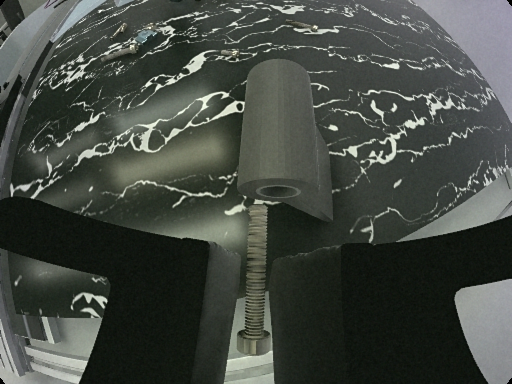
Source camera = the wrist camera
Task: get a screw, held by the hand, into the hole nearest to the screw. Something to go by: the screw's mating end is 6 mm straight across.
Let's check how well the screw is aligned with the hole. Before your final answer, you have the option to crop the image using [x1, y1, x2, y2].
[150, 160, 300, 310]
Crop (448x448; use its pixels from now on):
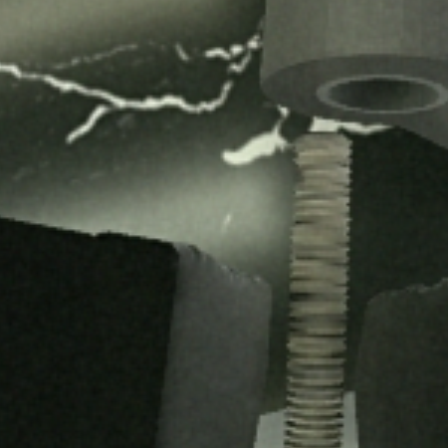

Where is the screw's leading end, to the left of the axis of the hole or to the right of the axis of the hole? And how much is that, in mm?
Left, 6.1 mm

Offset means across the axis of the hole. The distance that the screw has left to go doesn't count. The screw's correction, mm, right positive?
6.1 mm

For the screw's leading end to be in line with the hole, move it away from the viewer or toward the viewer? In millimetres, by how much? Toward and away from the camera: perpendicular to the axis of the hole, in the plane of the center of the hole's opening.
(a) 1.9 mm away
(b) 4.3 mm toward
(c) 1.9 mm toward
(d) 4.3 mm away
c
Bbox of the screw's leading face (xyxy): [295, 128, 351, 143]
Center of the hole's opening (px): x=383, y=96
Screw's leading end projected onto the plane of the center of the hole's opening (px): x=324, y=99
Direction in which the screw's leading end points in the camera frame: [0.03, -0.95, 0.31]
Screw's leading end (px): x=323, y=136
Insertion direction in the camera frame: [0.05, -0.96, 0.28]
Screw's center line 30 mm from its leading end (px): x=313, y=425

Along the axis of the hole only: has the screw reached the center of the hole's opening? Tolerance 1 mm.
No

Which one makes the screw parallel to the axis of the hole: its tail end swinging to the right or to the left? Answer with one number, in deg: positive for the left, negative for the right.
1
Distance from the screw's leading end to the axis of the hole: 6.4 mm
